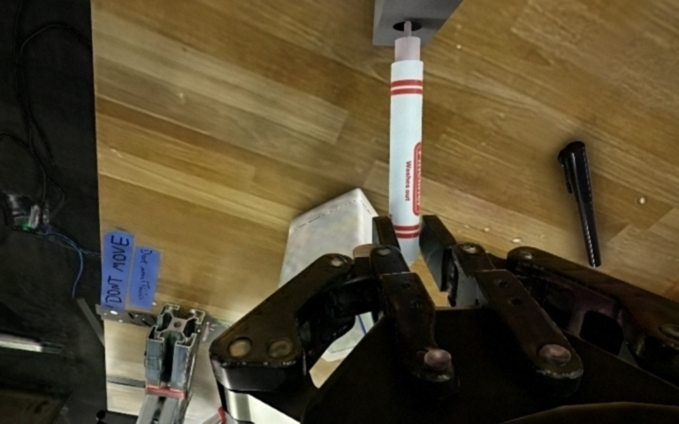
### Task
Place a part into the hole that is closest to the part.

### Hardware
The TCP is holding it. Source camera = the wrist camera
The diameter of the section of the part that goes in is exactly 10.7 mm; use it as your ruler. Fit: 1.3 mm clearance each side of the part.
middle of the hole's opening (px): [407, 26]
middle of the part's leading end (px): [407, 21]
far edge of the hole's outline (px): [407, 31]
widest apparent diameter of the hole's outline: 30 px
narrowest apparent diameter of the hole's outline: 10 px
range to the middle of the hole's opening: 17.9 cm
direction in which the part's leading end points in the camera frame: [-0.02, -0.98, -0.20]
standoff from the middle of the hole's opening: 0.0 mm
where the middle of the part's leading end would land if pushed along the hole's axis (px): [407, 21]
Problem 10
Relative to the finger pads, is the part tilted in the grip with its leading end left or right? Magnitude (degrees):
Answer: 1° right
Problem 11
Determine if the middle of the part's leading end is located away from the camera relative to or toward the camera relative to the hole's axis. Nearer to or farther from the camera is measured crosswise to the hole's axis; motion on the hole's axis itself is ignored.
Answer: toward
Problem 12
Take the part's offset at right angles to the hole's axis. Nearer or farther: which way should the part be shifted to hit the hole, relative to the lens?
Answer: Farther
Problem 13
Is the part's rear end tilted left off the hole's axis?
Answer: no
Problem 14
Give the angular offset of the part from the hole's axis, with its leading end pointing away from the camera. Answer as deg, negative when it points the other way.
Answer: -1
